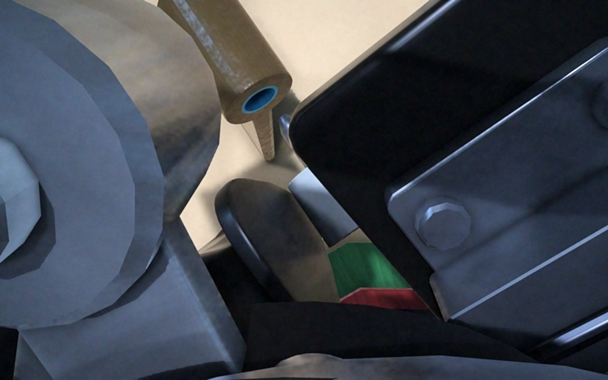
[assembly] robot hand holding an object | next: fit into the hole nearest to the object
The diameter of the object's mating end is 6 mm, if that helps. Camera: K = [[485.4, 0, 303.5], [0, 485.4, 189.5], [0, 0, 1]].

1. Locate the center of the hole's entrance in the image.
(259, 99)
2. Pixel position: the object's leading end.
(282, 116)
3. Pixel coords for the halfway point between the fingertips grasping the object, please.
(329, 179)
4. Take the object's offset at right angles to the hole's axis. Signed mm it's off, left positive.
-2.5 mm
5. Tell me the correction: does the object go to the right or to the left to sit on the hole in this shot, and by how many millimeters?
To the left, 2.5 millimeters
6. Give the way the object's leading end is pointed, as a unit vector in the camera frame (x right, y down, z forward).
[-0.56, -0.81, 0.14]
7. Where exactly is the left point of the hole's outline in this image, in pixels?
(245, 110)
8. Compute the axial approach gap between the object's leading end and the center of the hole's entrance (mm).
6.2
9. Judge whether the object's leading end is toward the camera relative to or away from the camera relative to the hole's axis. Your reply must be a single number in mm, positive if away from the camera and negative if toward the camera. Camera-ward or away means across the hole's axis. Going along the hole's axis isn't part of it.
3.7
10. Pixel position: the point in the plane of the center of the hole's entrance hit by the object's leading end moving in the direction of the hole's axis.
(270, 99)
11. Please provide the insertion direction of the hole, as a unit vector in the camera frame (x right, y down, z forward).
[-0.54, -0.81, 0.20]
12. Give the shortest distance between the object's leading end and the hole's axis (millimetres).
4.4
